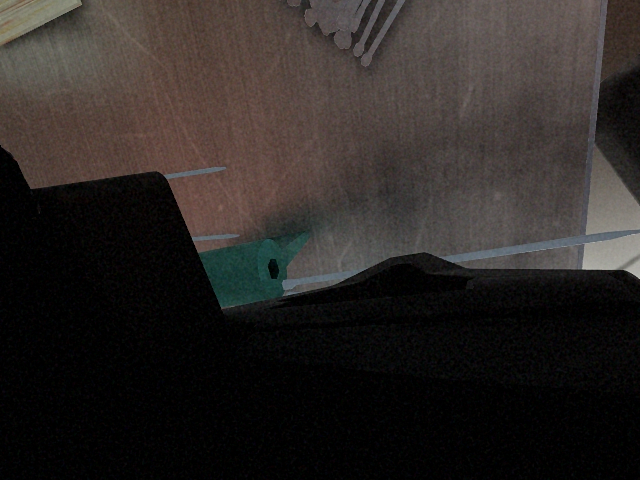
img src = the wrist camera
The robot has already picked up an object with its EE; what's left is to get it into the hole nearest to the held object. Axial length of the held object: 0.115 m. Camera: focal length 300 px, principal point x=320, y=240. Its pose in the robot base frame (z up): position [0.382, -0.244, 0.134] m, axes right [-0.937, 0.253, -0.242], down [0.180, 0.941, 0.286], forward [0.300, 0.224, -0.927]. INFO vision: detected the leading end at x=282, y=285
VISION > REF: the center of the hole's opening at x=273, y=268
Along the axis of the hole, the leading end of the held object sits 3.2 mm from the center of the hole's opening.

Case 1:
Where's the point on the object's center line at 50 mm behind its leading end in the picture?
x=401, y=267
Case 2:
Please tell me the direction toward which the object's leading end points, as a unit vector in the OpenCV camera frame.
[-0.90, 0.18, 0.40]
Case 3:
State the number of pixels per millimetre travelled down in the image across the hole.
2.3
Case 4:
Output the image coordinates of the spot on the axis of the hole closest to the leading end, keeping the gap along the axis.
x=280, y=267
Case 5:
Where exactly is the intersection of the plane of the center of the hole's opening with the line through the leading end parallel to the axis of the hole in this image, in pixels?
x=275, y=286
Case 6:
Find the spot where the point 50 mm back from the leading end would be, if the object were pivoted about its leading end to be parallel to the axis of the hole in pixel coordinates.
x=402, y=267
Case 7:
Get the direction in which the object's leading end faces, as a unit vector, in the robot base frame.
[0.99, 0.04, -0.10]
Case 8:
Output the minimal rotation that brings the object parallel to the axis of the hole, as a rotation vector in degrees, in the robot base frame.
[0, -6, -2]
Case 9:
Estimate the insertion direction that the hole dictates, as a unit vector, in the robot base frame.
[1.00, 0.00, 0.00]
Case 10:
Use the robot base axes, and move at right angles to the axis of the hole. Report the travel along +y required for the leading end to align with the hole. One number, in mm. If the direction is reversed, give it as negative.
-6.9
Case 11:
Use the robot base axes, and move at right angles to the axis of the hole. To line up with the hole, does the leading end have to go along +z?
No
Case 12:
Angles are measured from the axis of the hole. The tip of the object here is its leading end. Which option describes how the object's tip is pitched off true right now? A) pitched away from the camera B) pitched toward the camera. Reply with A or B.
A
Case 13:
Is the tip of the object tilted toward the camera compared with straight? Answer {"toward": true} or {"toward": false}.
{"toward": false}
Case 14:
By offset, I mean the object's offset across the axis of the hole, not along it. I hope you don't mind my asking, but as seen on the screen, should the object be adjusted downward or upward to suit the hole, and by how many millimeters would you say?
Upward, 7.5 mm
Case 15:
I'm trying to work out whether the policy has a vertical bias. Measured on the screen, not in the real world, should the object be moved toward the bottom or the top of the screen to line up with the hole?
Top
